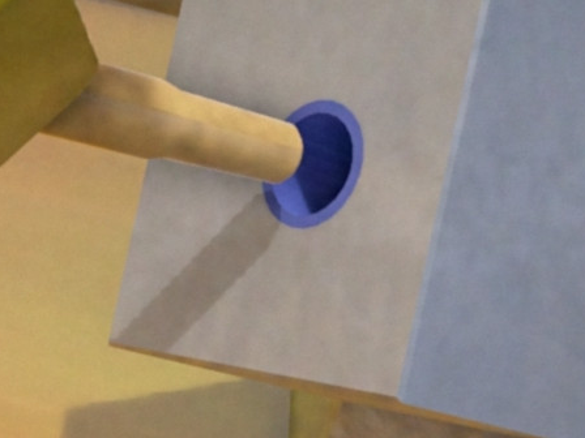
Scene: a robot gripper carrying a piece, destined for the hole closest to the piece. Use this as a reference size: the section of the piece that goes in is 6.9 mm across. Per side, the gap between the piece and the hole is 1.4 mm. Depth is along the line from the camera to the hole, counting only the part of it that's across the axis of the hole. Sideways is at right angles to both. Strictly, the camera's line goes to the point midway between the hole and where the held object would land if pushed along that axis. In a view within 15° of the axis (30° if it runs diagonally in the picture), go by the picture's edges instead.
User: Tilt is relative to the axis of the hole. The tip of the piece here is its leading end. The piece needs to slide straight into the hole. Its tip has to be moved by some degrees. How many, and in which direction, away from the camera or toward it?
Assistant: 12 degrees, away from the camera.

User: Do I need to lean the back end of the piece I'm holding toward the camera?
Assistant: Yes.
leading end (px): [287, 155]
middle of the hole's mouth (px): [311, 164]
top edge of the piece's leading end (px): [297, 125]
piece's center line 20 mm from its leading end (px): [95, 104]
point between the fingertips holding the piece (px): [33, 65]
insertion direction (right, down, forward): [0.70, 0.16, 0.70]
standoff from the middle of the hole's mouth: 3.4 mm
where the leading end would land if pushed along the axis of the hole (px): [311, 164]
